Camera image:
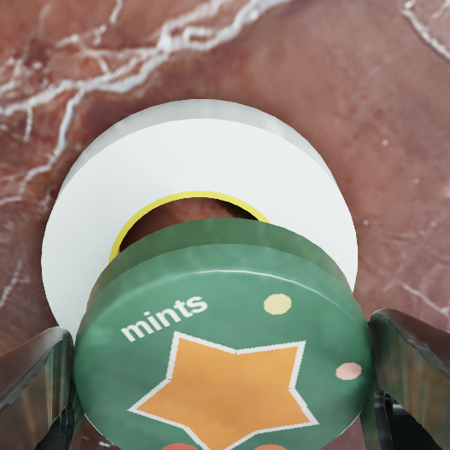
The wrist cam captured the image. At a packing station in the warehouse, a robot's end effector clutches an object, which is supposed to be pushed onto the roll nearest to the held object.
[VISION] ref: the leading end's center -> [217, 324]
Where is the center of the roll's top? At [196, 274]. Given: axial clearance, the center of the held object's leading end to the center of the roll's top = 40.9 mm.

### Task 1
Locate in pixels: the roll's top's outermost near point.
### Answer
[188, 118]
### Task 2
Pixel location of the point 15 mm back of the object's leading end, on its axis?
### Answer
[221, 388]
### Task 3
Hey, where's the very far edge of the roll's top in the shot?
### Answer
[203, 399]
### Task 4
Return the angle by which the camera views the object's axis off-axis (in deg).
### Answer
43 degrees
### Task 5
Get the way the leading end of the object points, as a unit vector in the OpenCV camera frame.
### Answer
[0.06, -0.68, 0.73]
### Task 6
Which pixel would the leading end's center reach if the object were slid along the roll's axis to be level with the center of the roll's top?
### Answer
[210, 227]
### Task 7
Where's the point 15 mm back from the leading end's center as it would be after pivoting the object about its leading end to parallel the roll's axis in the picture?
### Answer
[221, 375]
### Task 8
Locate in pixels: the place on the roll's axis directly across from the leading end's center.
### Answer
[199, 380]
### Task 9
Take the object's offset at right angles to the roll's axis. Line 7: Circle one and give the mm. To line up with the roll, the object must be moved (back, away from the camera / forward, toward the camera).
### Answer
Back, away from the camera, 11.7 mm
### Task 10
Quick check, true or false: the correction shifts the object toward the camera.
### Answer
False
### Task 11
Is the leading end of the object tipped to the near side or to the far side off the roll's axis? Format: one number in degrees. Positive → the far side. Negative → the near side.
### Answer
-11
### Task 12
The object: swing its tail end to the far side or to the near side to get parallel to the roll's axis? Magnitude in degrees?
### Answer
Near side, 11 degrees
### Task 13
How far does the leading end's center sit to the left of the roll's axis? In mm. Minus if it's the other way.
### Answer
-3.6
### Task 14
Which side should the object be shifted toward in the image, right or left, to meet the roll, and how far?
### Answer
Left, 3.6 mm
